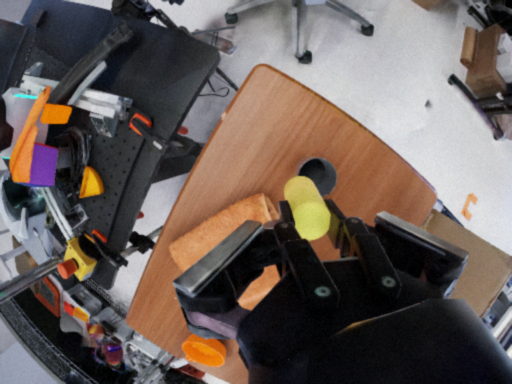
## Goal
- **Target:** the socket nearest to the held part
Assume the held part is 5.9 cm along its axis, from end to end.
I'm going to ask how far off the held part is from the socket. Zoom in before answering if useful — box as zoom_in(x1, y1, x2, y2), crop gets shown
zoom_in(220, 140, 340, 260)
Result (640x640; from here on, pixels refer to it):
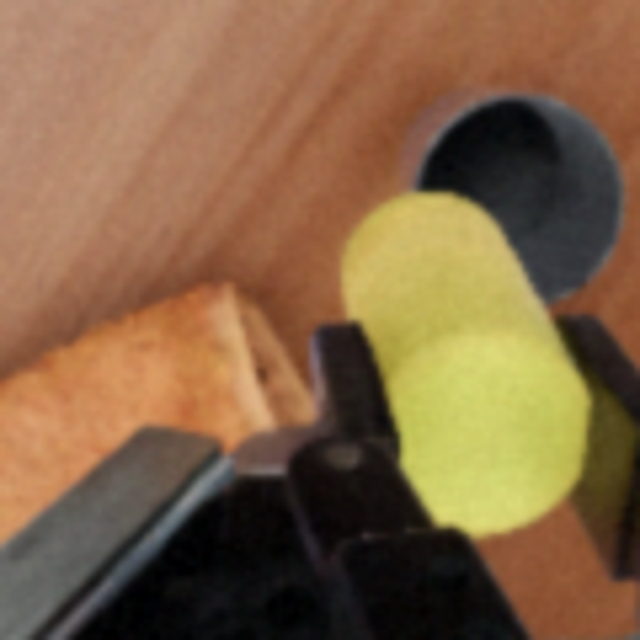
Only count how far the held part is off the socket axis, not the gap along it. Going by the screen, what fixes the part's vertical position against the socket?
Bring it higher
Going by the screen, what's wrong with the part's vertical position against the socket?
It's low
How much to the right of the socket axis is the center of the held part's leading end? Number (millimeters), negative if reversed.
-21.4
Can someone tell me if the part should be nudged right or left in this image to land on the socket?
It should be nudged right.
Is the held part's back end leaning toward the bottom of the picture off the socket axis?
Yes
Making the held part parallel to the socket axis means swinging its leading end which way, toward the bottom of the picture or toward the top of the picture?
Down
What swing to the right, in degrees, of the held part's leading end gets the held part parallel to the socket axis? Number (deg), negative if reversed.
4
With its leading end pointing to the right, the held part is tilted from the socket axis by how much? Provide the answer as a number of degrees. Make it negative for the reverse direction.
-4
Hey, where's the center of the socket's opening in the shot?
(519, 202)
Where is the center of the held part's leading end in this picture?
(426, 272)
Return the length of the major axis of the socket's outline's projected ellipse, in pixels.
206 px
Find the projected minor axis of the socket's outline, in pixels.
200 px
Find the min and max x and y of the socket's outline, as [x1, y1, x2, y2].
[417, 99, 618, 304]
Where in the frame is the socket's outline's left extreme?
(416, 200)
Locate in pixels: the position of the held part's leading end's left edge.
(340, 272)
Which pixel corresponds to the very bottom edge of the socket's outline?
(514, 304)
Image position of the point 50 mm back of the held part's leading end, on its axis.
(473, 407)
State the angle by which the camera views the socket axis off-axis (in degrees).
12°
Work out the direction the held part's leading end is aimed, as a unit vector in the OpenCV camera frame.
[0.05, -0.37, 0.93]
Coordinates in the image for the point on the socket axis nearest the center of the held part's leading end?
(549, 229)
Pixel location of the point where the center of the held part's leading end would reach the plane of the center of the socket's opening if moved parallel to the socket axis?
(413, 240)
